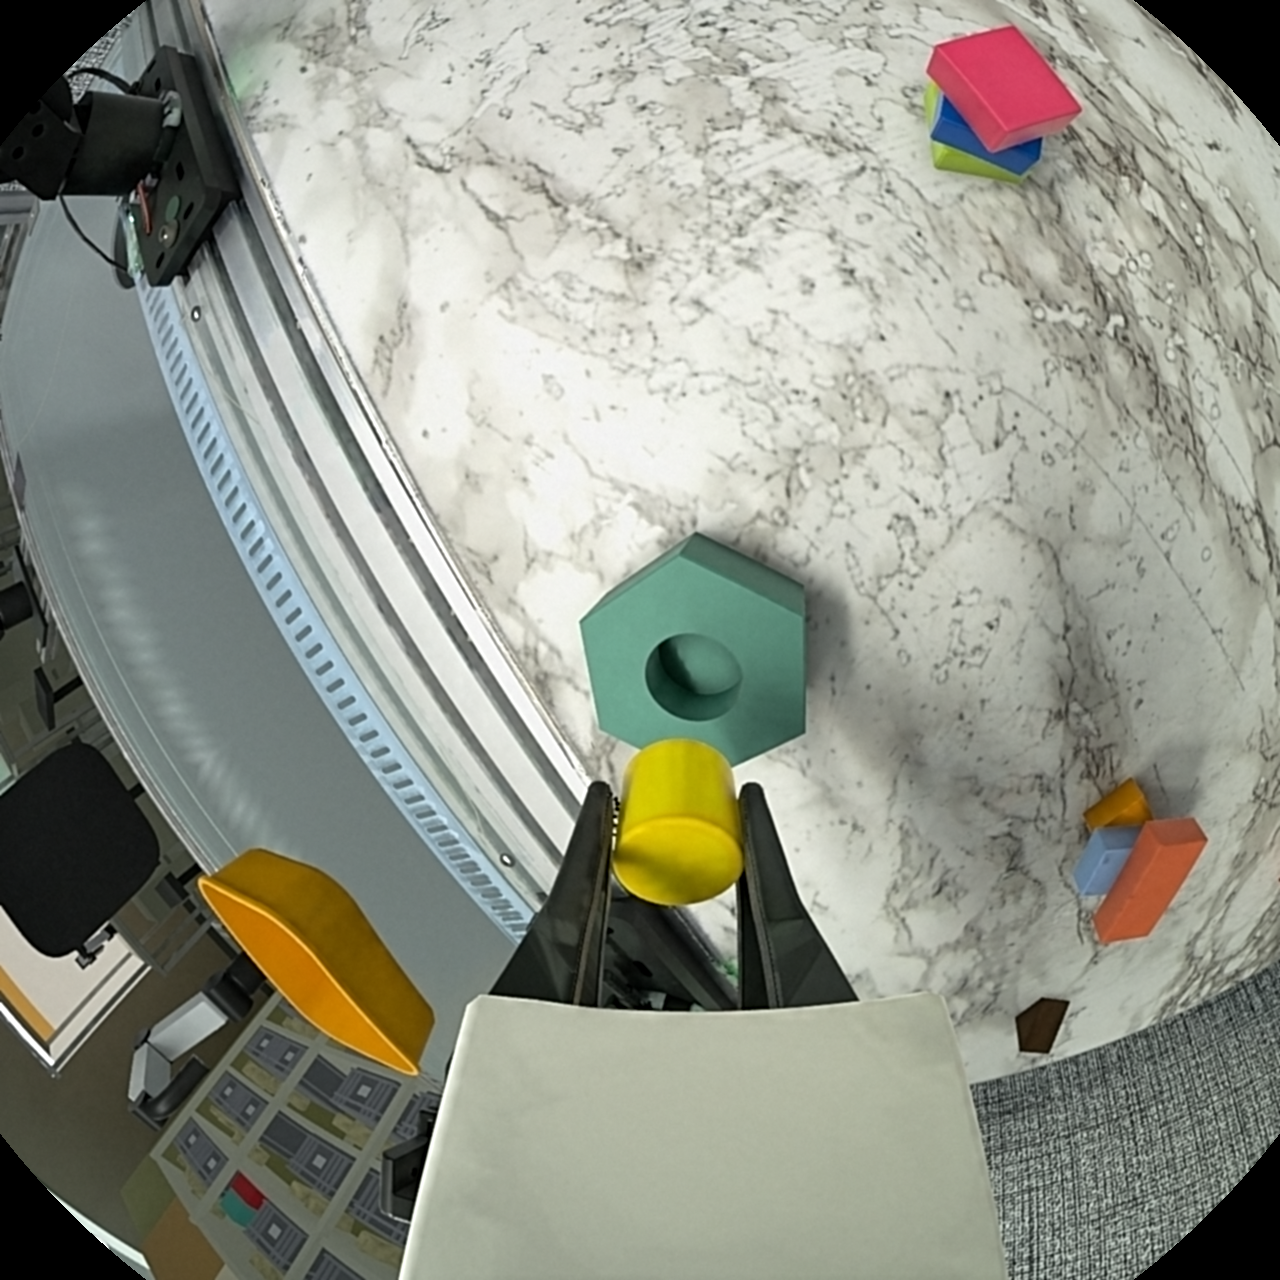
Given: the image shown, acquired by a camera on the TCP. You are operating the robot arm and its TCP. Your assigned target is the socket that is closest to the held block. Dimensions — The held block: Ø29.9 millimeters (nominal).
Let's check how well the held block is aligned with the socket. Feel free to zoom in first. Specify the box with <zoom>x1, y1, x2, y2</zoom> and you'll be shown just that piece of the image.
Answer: <zoom>530, 490, 950, 910</zoom>
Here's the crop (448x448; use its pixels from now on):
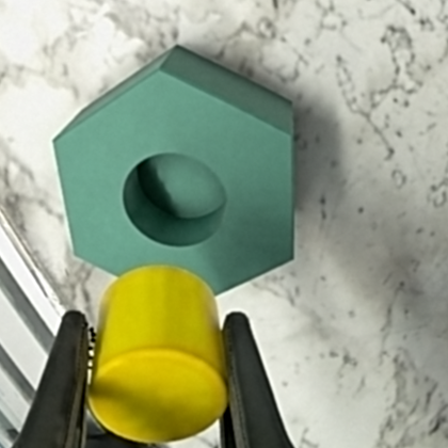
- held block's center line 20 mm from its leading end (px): [158, 367]
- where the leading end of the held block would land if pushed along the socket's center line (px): [183, 236]
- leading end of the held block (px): [158, 312]

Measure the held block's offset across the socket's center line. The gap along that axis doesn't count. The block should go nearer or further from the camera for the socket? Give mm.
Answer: Nearer, 10.3 mm.

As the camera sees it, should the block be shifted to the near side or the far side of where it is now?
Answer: the near side

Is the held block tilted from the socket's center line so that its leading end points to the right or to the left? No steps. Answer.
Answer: left
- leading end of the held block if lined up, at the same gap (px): [145, 273]

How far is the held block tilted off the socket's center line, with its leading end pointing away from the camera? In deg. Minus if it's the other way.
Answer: 4

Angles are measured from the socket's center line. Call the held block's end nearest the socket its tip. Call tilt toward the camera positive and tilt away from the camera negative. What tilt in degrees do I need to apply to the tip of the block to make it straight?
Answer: +4°
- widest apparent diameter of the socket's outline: 106 px
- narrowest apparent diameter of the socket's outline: 92 px
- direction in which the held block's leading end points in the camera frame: [0.05, -0.41, 0.91]
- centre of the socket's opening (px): [173, 201]
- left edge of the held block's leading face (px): [100, 299]
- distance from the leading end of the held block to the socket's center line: 1.20 cm
